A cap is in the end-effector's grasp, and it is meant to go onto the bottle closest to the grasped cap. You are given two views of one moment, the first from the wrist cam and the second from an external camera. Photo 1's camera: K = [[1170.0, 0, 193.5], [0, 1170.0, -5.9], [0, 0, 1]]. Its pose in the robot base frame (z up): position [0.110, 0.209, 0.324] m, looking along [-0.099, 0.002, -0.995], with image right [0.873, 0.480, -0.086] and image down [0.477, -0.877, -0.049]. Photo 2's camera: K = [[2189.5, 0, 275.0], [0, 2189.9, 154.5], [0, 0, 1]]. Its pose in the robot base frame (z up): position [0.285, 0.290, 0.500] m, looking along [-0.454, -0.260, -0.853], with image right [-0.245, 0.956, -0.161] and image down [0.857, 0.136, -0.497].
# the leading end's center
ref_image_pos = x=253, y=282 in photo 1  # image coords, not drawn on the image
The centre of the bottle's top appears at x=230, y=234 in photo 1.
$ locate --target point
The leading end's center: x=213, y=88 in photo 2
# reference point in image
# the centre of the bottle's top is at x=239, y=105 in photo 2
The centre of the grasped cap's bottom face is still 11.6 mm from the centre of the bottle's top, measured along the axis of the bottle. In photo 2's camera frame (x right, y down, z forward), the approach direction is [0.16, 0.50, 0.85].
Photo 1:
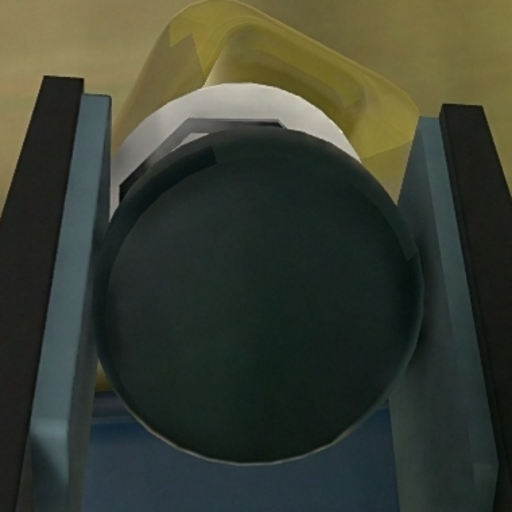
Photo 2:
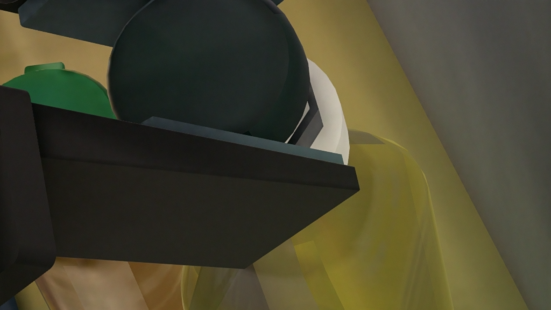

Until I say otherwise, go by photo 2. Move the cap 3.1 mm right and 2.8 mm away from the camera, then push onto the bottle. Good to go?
No. Swing the cap's tail end 5 degrees right and 5 degrees away from the camera, pivoting on its leading end. Then make that move, and push it straight on.
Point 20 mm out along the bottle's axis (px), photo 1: x=218, y=267
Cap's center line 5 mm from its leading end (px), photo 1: x=256, y=296
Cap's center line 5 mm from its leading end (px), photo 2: x=205, y=75
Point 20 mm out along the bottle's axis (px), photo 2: x=217, y=40
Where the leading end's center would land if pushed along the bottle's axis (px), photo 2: x=226, y=124
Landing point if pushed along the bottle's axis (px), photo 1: x=256, y=261
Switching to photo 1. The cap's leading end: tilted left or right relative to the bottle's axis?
Left
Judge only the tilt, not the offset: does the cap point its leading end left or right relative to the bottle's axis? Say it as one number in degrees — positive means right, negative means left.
-5
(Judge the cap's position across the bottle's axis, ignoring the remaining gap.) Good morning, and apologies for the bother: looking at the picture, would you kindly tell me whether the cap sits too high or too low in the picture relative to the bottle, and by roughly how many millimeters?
Too low, by 3.0 mm
